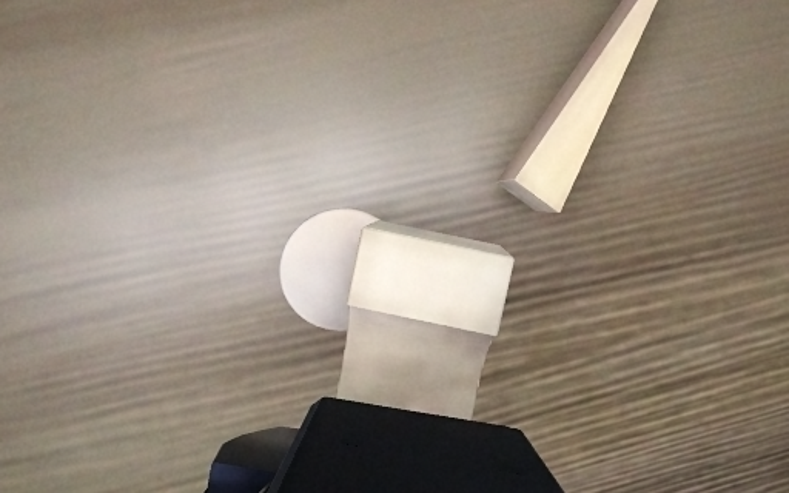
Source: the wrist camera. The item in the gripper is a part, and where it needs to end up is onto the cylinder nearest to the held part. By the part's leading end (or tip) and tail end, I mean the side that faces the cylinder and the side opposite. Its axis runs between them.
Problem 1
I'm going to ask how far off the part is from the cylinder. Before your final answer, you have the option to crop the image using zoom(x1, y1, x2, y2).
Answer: zoom(210, 83, 620, 493)
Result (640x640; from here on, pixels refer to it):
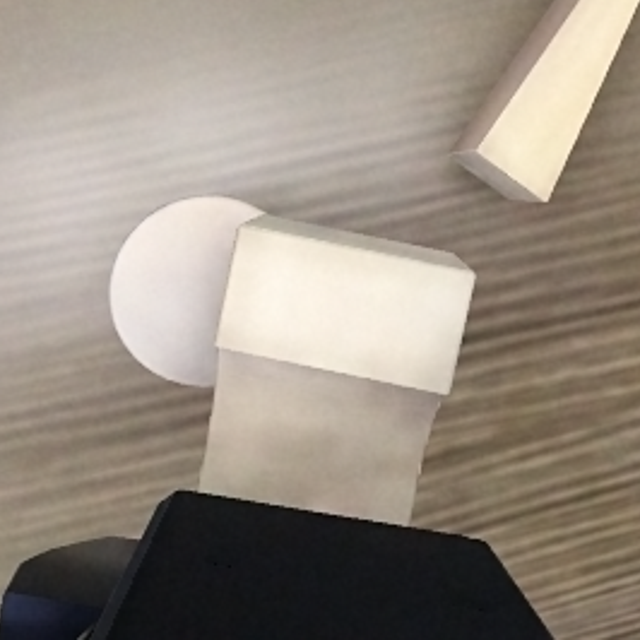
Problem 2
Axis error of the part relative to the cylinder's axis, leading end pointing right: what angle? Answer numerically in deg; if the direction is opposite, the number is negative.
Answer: 7.5
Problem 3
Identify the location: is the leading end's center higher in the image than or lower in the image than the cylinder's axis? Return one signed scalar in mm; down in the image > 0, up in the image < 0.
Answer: 21.1
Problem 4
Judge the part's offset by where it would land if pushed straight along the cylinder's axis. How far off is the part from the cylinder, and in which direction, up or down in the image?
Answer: 21.1 mm down
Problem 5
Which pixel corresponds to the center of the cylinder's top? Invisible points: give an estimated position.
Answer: [207, 292]
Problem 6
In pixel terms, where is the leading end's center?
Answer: [315, 437]
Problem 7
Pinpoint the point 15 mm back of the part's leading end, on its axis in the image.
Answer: [310, 465]
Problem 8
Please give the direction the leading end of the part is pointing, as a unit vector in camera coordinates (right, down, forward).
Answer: [0.07, -0.07, 1.00]
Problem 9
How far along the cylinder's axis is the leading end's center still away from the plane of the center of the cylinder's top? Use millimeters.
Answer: Can't tell exactly when looking along the axis: probably 0 to 17 mm. A look from the side would settle it.
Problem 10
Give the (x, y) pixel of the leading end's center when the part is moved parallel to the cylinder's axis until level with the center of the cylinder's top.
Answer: [311, 428]
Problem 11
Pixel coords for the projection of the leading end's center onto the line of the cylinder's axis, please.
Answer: [207, 296]
